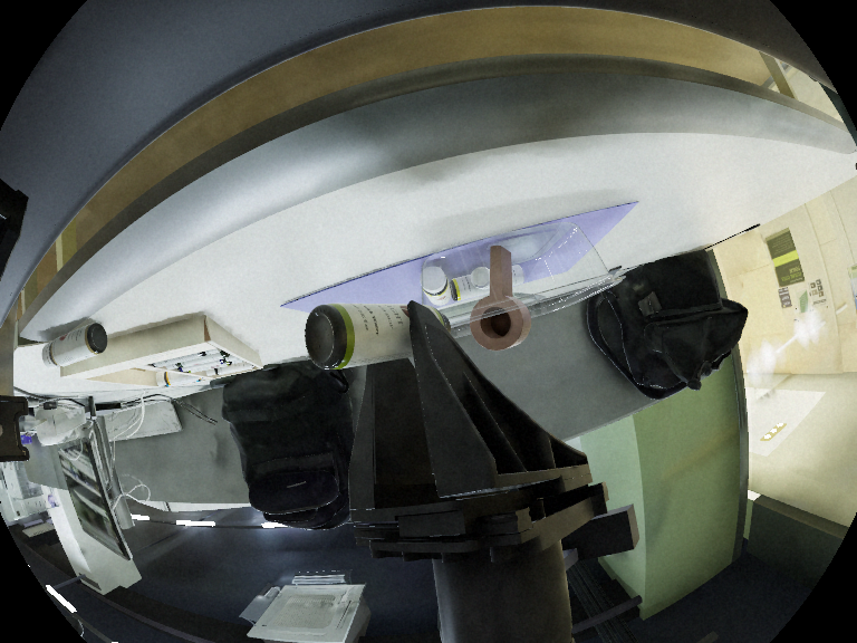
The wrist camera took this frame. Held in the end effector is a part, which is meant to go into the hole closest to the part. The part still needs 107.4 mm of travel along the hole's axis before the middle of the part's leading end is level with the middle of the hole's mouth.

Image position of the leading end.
[437, 328]
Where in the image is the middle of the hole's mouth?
[495, 322]
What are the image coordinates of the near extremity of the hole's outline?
[510, 321]
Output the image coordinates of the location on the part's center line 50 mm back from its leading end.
[361, 334]
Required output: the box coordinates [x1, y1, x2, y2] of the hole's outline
[480, 306, 510, 338]
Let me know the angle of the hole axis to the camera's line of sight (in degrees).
18°
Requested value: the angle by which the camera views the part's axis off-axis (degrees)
36°
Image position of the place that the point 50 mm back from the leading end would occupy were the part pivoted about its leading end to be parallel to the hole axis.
[373, 333]
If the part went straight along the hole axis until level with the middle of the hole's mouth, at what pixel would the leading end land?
[500, 322]
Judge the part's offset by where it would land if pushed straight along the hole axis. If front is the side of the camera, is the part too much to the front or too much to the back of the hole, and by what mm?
Too much to the front, 5 mm.
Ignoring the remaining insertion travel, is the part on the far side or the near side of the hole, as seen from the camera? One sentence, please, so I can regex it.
It is on the near side.
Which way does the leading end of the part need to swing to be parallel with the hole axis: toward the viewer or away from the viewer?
away
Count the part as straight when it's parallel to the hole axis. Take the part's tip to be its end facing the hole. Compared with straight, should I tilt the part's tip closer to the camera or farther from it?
Farther from the camera.
